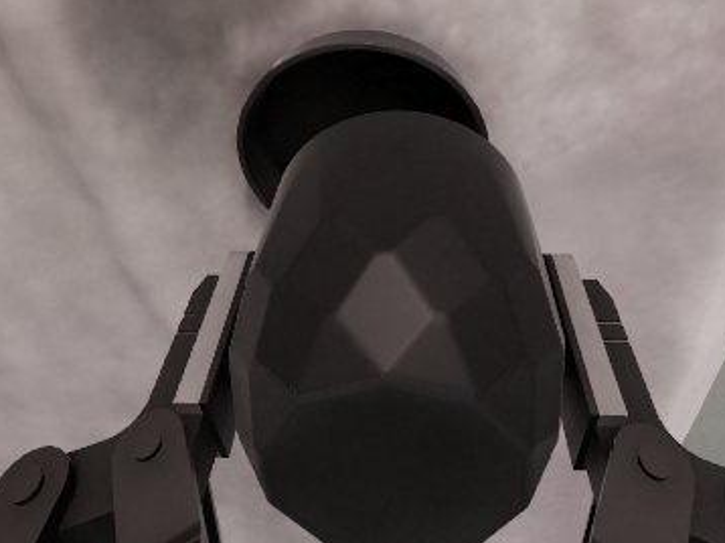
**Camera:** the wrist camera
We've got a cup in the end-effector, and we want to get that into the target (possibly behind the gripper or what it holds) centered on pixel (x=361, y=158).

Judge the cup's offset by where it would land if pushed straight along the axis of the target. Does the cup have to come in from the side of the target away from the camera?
Yes
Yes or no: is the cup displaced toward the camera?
No
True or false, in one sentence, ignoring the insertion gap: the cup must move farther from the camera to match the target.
False, it must not move farther from the camera.
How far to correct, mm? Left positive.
14 mm
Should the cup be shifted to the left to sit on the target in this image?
Yes
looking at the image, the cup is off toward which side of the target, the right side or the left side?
the right side
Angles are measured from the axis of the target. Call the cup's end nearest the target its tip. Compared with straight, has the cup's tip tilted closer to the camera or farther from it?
Farther from the camera.
